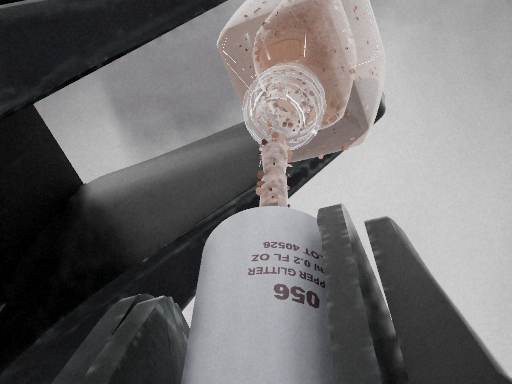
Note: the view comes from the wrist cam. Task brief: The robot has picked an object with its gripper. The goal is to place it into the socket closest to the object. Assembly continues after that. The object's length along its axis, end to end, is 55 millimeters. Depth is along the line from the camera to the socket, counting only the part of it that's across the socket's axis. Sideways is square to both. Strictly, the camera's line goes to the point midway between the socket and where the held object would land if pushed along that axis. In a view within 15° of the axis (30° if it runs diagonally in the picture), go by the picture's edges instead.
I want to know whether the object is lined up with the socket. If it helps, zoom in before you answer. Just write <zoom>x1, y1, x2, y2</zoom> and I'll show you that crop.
<zoom>190, 70, 390, 270</zoom>
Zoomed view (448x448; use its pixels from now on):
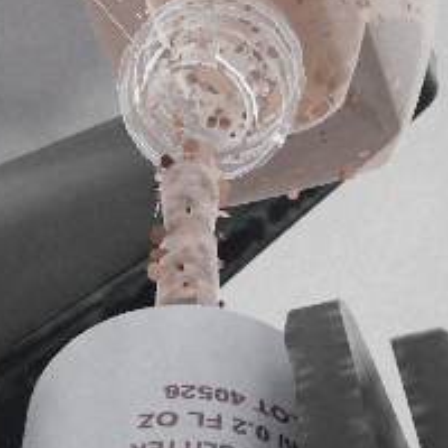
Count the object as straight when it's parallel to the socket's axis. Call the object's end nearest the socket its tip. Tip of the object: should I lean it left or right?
Right.
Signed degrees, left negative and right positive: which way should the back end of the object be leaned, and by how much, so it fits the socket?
-11°
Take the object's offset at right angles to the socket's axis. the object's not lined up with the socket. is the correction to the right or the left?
to the left
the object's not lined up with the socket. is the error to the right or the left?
to the right
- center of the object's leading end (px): (190, 158)
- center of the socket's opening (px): (197, 111)
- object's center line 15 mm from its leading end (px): (186, 299)
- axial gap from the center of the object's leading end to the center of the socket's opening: 6 mm
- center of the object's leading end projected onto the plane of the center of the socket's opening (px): (208, 116)
